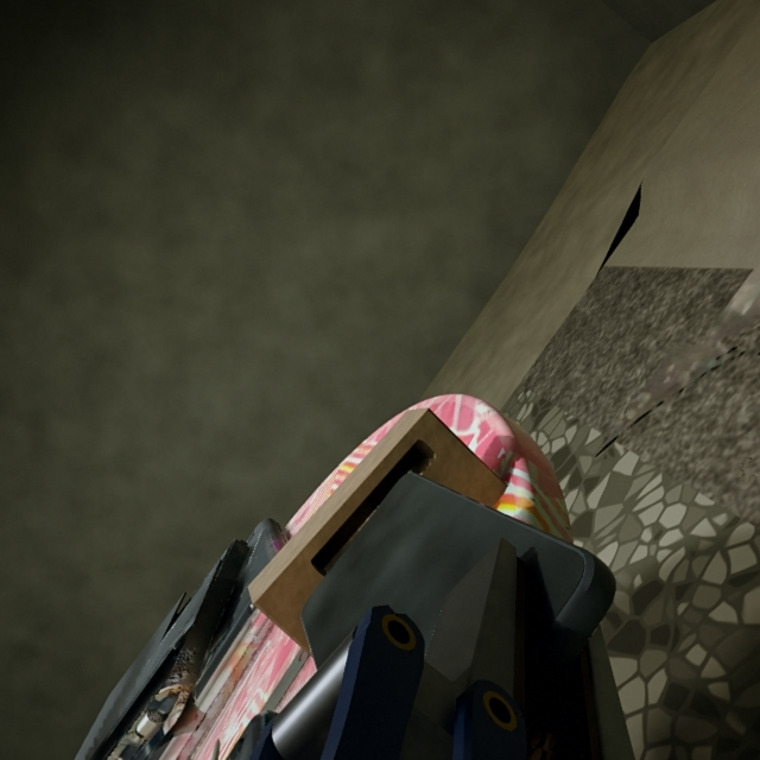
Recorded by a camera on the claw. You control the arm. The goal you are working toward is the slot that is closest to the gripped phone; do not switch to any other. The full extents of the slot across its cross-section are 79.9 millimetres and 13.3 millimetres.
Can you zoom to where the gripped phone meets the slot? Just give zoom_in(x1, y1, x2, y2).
zoom_in(130, 300, 530, 700)
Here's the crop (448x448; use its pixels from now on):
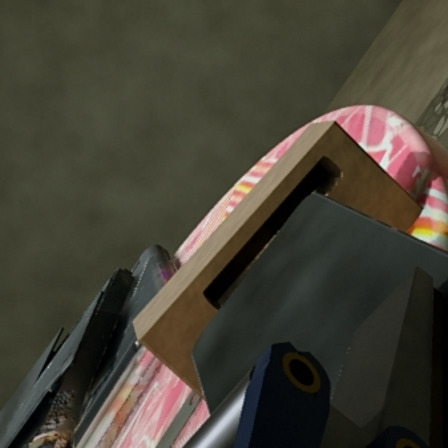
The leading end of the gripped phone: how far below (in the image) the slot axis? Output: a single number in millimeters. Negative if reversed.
11.4
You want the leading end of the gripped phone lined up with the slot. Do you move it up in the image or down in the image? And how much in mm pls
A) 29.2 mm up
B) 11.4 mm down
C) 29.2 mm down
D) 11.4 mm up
D
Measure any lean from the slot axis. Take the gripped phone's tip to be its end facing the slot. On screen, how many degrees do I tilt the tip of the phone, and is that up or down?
3.6°, down
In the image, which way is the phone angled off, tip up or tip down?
Tip up
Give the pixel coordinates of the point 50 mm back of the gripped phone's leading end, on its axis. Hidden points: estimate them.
(287, 308)
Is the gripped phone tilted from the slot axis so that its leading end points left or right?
right
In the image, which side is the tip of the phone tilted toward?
Right
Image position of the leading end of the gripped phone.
(258, 273)
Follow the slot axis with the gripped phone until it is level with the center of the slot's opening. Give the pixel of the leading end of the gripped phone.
(240, 260)
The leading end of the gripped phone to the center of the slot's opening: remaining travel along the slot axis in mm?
34.9 mm
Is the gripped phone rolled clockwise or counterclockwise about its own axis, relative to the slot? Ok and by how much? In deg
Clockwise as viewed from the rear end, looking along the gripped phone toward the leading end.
counterclockwise, 5.1°
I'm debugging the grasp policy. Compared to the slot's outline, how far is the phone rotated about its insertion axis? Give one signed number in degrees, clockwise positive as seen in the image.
-5.1°
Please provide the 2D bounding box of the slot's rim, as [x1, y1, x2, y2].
[200, 153, 346, 315]
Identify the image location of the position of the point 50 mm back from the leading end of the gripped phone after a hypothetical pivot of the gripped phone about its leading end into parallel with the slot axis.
(293, 297)
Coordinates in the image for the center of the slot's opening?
(275, 232)
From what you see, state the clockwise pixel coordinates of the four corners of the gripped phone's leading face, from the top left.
(304, 196), (320, 209), (211, 353), (194, 340)
